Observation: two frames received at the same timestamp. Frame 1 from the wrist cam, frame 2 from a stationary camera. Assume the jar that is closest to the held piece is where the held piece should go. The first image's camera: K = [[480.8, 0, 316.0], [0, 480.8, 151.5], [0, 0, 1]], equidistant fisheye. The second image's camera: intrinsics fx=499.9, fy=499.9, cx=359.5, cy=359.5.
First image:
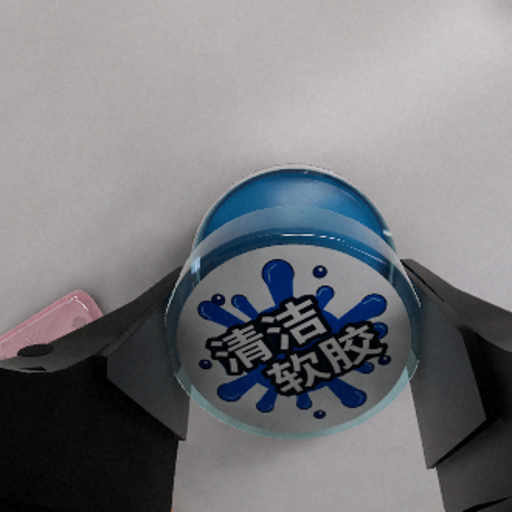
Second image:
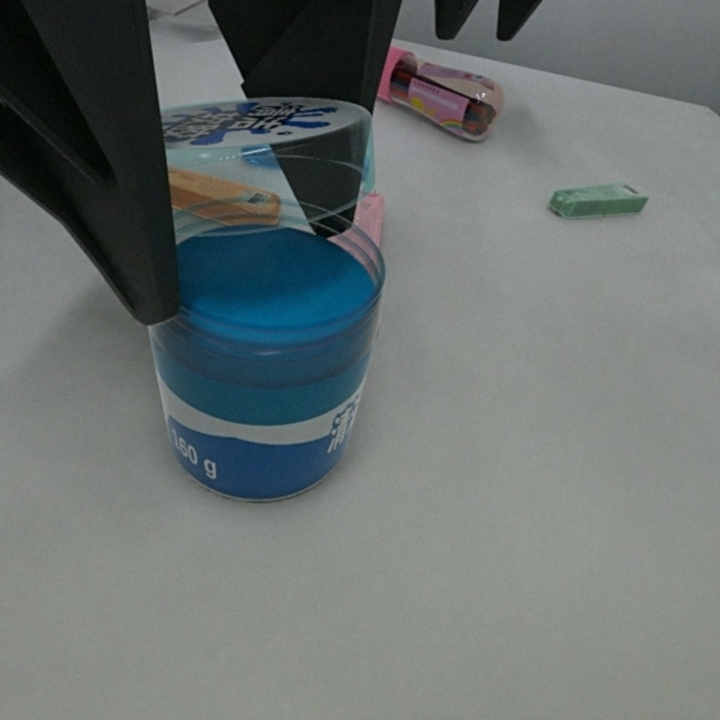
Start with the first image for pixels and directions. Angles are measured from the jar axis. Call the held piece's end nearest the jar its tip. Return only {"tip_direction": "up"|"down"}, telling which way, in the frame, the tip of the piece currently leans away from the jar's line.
{"tip_direction": "up"}
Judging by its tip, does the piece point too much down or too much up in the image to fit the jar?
up
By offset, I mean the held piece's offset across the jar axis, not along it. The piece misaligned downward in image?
Yes
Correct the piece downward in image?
No
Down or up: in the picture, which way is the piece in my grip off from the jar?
down
